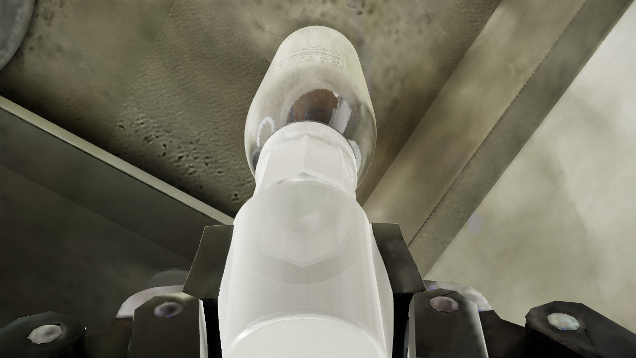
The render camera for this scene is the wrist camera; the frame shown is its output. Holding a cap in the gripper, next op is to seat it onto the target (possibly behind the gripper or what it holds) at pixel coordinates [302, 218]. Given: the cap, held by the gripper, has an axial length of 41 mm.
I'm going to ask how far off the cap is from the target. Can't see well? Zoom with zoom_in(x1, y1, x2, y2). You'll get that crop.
zoom_in(160, 88, 430, 358)
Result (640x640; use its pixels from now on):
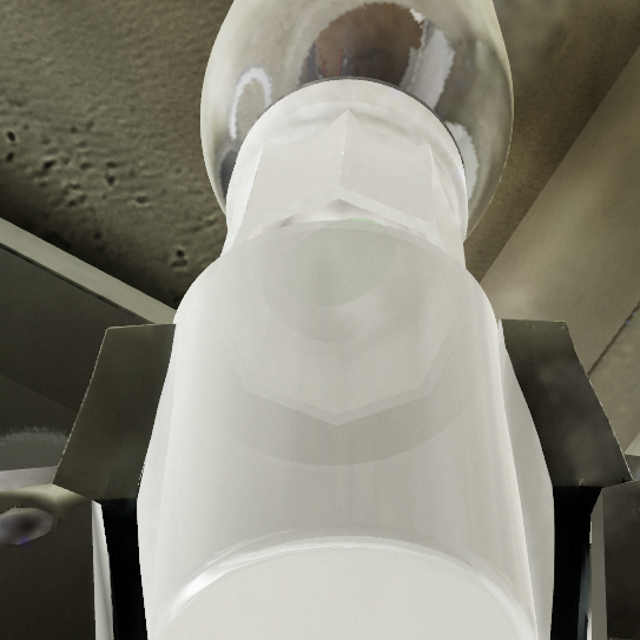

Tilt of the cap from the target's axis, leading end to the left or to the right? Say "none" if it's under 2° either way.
left

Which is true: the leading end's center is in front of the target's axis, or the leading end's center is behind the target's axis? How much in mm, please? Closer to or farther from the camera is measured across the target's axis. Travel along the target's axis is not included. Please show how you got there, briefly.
Leading end at (335, 354), target at (337, 309)
Gap along the axis ≈ 7.8 mm
Pushed straight on, it lands at (337, 322)
Its miss has a component of 12.9 px away from the viewer
Scale that way ≈ 7.89 px/mm
Offset = 12.9 / 7.89 = 1.6 mm
So: 1.6 mm behind

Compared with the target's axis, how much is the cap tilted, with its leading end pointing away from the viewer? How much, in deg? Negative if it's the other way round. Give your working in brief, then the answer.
If it were straight, the cap would be seen about 28° from end-on
It's seen about 41° from end-on
Its rear end leans 41 - 28 = 13° away from the viewer, so its leading end points toward the viewer
So: -13

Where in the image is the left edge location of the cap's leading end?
(169, 348)

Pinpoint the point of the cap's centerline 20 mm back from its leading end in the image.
(338, 489)

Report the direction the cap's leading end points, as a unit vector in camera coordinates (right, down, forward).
[-0.04, -0.57, 0.82]

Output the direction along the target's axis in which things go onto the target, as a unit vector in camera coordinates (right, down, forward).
[0.01, -0.37, 0.93]
